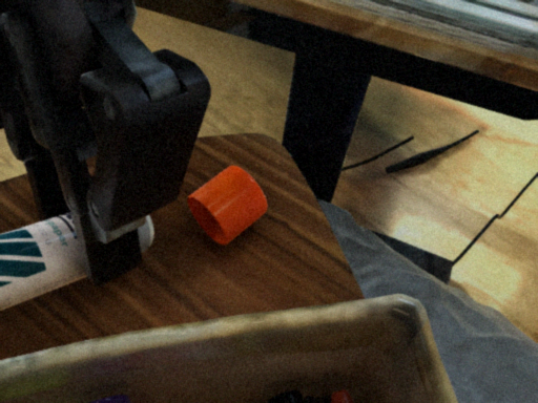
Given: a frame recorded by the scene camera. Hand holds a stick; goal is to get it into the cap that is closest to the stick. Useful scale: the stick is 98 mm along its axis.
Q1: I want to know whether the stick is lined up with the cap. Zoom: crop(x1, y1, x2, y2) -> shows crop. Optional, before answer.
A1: crop(0, 100, 300, 400)
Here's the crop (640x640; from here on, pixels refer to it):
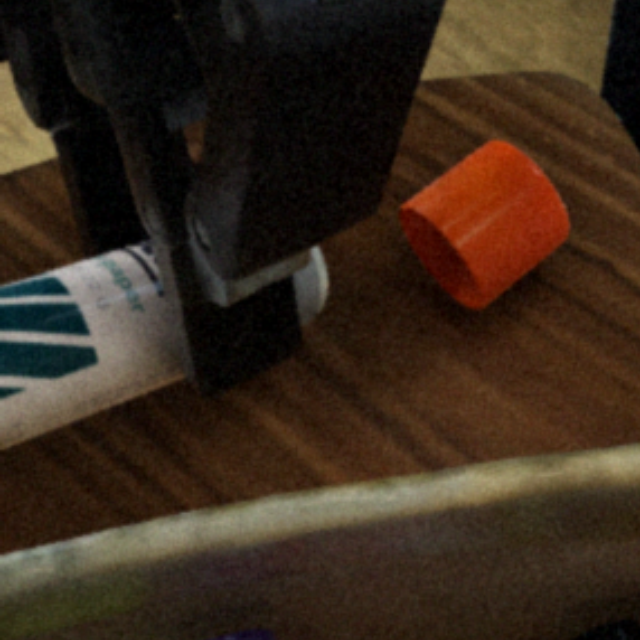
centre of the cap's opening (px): [440, 258]
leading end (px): [299, 262]
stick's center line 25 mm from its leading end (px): [188, 301]
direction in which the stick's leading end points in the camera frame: [0.72, -0.28, 0.64]
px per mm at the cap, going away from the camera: 1.3
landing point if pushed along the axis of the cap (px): [386, 197]
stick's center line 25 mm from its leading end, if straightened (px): [197, 338]
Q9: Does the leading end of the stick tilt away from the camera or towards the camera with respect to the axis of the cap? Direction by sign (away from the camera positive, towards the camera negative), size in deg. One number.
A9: 19
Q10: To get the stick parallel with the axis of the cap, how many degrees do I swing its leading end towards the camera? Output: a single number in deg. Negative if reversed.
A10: 19
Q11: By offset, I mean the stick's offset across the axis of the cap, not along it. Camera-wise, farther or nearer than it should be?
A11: Farther
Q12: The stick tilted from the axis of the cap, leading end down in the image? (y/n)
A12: yes
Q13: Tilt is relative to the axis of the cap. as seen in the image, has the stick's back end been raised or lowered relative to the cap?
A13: it's been raised.
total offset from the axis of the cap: 18 mm
